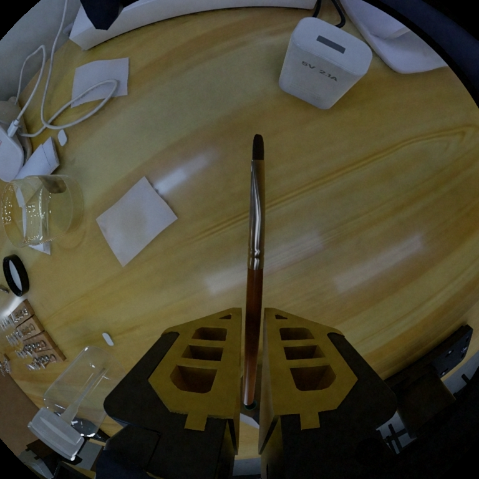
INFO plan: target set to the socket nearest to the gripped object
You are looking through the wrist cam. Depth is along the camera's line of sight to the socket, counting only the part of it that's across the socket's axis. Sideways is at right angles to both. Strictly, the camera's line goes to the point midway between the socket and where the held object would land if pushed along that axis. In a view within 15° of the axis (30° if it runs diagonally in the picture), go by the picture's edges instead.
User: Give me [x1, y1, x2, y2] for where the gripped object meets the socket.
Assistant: [190, 340, 290, 440]
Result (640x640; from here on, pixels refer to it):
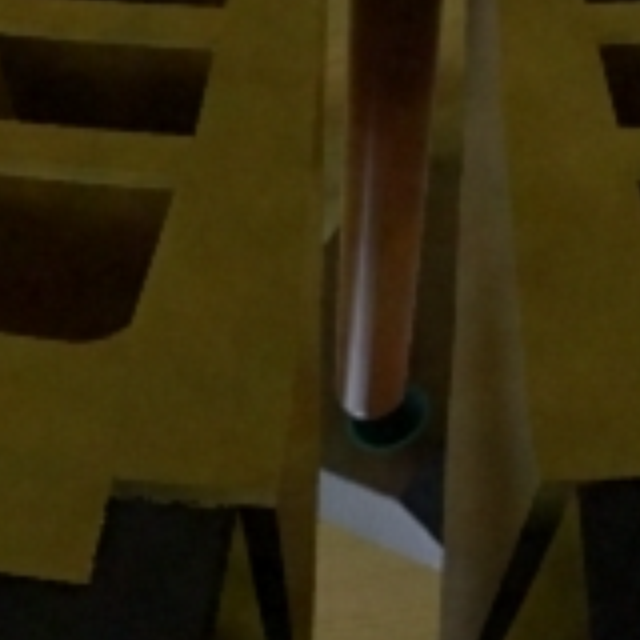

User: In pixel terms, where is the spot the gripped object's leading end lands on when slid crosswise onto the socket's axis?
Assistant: x=371, y=396

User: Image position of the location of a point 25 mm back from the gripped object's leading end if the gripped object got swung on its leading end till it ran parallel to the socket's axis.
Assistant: x=266, y=273

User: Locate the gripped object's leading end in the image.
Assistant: x=369, y=397

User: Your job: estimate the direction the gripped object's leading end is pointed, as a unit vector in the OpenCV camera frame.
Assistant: [0.00, 0.94, 0.35]

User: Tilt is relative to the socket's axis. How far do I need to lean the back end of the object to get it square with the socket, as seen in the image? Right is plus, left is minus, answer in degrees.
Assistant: -17°

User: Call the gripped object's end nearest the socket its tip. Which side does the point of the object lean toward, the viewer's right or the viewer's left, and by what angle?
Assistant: The viewer's left, 17°

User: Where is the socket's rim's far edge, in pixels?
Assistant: x=369, y=394

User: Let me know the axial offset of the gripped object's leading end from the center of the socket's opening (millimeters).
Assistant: 4.7

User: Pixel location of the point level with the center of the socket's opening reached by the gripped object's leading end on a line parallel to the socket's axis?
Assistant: x=386, y=417

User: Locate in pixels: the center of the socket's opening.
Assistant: x=388, y=415

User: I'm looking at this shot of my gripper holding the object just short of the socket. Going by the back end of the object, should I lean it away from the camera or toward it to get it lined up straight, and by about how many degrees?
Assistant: Away from the camera, 20°

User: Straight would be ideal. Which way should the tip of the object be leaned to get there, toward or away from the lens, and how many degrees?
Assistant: Toward the lens, 20°
